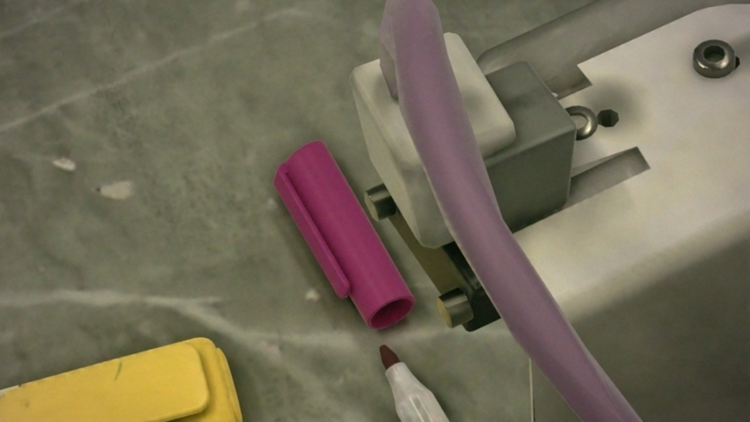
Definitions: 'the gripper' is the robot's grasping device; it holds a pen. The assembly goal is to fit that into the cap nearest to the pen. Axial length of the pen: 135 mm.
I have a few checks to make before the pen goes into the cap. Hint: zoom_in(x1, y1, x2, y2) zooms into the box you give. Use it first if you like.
zoom_in(260, 212, 470, 422)
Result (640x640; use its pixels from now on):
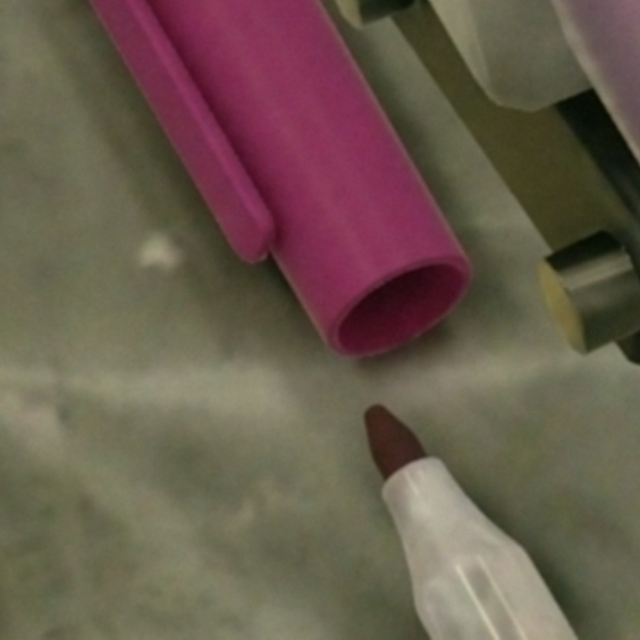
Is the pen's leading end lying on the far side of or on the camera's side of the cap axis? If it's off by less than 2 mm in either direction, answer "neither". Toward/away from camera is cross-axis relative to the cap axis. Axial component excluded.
camera's side
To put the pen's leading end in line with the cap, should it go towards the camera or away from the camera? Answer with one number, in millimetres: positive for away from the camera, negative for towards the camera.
+6.8
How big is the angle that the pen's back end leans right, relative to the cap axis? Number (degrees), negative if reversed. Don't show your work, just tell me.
0
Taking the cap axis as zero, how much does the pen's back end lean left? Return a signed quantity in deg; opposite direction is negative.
0
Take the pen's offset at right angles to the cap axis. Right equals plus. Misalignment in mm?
-4.9 mm
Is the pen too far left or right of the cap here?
left
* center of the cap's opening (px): (400, 307)
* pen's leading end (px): (371, 407)
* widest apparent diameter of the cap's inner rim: 141 px
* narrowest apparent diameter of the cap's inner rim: 59 px
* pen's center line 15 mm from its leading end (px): (479, 596)
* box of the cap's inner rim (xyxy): [337, 263, 462, 351]
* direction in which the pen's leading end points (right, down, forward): [-0.46, -0.77, 0.44]
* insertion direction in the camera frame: [-0.46, -0.76, 0.45]
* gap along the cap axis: 8.1 mm
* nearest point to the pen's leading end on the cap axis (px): (458, 405)
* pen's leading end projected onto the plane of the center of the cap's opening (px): (313, 307)
